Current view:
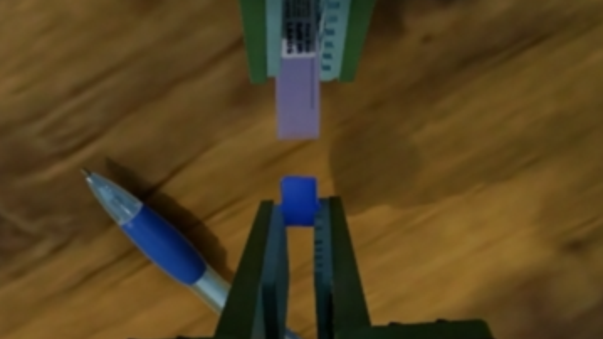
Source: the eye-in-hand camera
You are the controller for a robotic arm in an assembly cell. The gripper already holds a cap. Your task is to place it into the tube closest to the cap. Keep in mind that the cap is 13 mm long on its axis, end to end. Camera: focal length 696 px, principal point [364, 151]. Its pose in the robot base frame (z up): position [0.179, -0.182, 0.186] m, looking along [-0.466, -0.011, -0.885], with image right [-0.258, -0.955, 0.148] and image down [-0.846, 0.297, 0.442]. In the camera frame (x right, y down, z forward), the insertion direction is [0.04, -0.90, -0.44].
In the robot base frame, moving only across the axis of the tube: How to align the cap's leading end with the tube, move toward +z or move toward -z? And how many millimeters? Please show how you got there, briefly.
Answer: Move to the right ≈ -0.1 mm, along [-0.30, -0.95, 0.06]
Move away from the viewer ≈ 0.1 mm, along [-0.02, -0.06, -1.00]
z: -0.1 × 0.06 + 0.1 × -1.0 = -0.1 mm
So: 0.1 mm -z
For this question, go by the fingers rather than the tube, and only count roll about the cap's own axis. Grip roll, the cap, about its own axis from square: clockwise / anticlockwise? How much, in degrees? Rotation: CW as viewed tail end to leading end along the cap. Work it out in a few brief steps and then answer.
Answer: Across its leading end, its midline runs from [281, 178] to [316, 179]
Square in the fingers, that would run from [280, 179] to [316, 177]
So it's rolled about 10° anticlockwise
So: 10 degrees anticlockwise
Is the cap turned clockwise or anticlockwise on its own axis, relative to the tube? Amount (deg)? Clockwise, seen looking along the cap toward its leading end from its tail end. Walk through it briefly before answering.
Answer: Across its leading end, its midline runs from [281, 178] to [316, 179]
Matched to the tube, that would run from [280, 180] to [316, 177]
So it's rolled about 15° anticlockwise
So: 15 degrees anticlockwise
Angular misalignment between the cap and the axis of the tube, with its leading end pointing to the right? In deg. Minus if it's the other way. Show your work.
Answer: Leading end at [298, 178]
10 mm back along its center line: [300, 213]
If it were straight, that would be at [298, 211]
The difference has a component of 1.7 px to the right
At about 3.74 px/mm, that's 1.7 / 3.74 = 0.5 mm
Its tail end leans asin(0.5 / 10) = 3° that way, so its leading end points to the left
So: -3
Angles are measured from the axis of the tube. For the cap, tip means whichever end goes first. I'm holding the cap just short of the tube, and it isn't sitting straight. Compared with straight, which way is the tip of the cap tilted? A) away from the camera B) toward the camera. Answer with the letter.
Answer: A
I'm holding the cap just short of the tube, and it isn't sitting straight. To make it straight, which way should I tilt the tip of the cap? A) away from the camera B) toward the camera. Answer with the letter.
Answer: B
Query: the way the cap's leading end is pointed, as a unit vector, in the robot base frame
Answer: [0.95, -0.26, -0.15]
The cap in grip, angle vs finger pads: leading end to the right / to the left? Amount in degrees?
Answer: 0 degrees
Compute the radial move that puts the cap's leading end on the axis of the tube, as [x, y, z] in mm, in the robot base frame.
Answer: [0.0, 0.1, -0.2]
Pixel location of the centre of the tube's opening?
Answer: [297, 135]
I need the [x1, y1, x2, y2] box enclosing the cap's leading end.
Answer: [279, 176, 317, 181]
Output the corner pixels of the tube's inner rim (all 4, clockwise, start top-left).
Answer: [278, 133], [315, 131], [317, 138], [279, 139]
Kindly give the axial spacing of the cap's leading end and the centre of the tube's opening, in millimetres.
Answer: 12.5
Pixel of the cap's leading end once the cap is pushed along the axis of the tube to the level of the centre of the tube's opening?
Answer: [298, 135]
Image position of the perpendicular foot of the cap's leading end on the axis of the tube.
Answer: [298, 178]
